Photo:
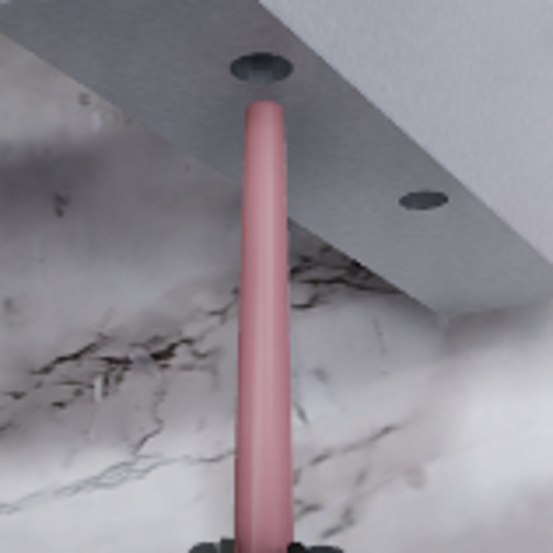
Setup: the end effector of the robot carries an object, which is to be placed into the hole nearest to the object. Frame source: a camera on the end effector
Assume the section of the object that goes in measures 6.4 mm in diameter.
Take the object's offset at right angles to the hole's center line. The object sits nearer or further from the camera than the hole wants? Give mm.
Further, 6.3 mm.
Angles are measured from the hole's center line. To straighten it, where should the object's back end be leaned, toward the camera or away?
It should be leaned toward the camera.
